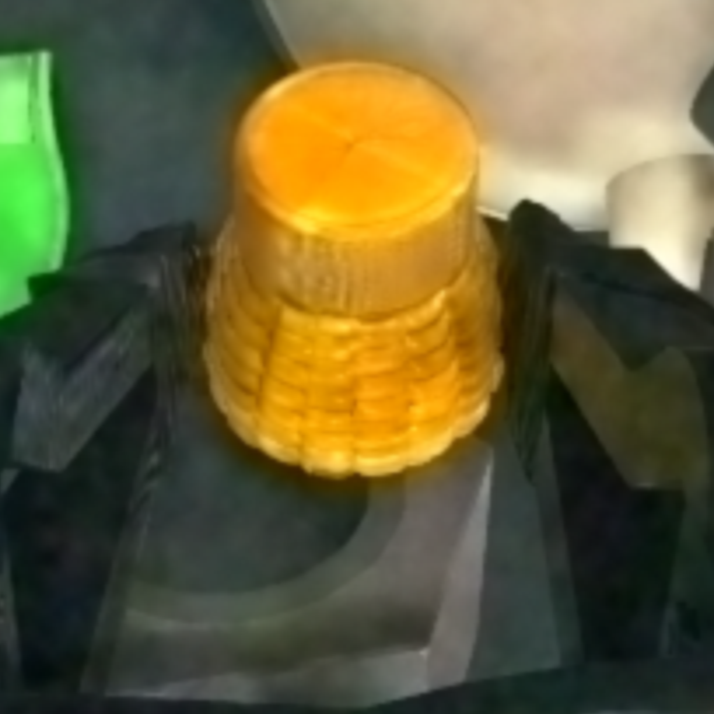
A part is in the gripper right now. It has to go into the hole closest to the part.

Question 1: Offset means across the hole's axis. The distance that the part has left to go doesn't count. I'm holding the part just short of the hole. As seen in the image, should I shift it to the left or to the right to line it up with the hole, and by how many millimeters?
To the left, 18.3 mm
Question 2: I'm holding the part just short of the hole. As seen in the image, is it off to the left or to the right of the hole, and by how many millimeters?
To the right, 18.3 mm
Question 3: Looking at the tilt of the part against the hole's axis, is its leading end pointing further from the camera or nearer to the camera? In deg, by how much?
18° further
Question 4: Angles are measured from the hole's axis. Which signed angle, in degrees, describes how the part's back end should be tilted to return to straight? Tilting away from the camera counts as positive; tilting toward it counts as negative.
+18°
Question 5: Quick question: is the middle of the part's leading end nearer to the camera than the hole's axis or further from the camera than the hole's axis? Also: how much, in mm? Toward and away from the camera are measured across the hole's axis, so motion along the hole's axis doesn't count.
1.6 mm nearer
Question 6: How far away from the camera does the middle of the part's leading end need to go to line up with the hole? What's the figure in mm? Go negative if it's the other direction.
+1.6
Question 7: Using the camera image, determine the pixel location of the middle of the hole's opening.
(221, 485)
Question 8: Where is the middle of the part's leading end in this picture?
(352, 354)
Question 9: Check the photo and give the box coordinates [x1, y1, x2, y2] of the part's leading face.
[206, 242, 501, 481]
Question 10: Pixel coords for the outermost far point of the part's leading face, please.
(344, 241)
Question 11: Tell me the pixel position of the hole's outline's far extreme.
(223, 394)
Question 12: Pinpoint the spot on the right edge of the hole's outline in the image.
(370, 481)
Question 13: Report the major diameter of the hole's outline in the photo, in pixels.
295
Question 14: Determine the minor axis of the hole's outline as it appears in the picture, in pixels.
197
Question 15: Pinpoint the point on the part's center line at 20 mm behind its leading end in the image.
(353, 257)
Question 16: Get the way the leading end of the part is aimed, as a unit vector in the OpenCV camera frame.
[0.07, 0.56, 0.83]
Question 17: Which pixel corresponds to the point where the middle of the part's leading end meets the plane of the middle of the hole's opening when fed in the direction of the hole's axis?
(351, 489)
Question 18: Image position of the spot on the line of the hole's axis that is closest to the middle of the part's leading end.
(211, 352)
